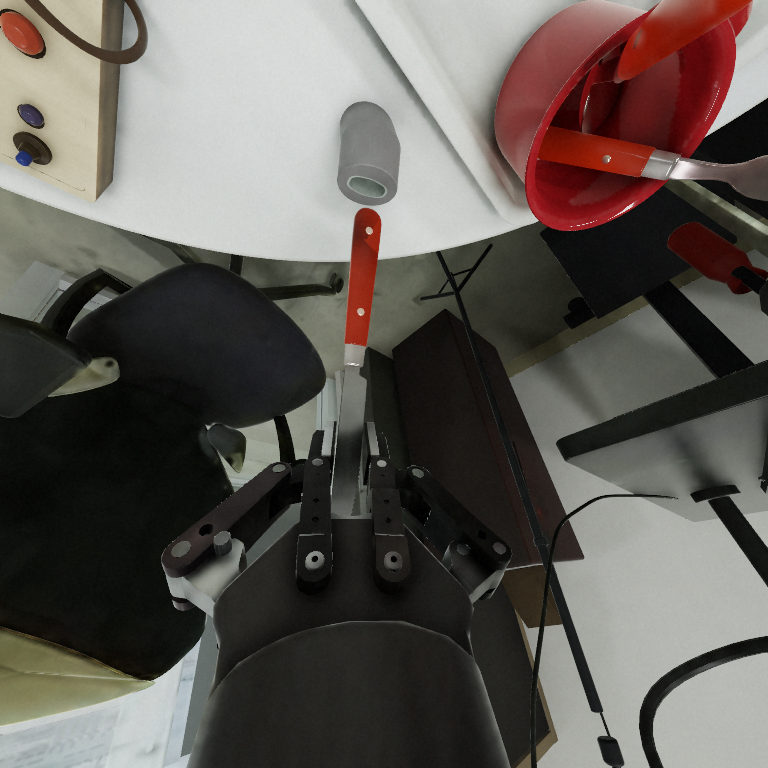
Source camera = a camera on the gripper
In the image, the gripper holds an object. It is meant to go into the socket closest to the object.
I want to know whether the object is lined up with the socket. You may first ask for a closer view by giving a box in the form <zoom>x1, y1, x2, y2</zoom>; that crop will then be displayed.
<zoom>270, 120, 480, 330</zoom>
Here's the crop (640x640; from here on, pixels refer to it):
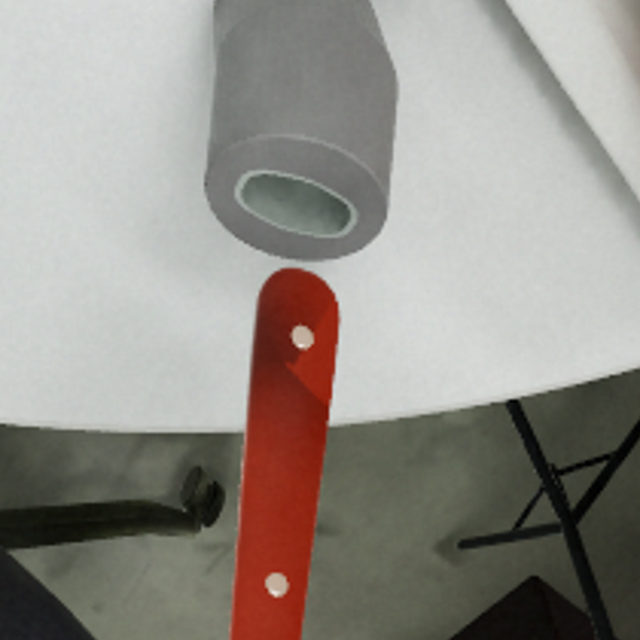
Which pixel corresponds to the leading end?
[302, 272]
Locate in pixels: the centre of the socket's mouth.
[296, 205]
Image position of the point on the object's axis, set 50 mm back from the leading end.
[278, 509]
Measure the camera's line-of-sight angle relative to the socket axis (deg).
55.9 degrees
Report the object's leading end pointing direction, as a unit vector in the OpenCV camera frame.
[0.10, -0.99, 0.04]
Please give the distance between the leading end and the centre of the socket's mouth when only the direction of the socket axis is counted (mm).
14.1 mm
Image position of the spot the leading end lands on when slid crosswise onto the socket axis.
[290, 271]
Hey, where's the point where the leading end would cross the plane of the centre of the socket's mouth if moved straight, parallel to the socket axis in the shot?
[308, 206]
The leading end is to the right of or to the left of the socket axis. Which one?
Right
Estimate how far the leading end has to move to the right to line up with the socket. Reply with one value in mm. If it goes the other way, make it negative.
-2.4
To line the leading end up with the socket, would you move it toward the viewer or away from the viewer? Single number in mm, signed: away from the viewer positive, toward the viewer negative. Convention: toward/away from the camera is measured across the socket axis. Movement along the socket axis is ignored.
0.4
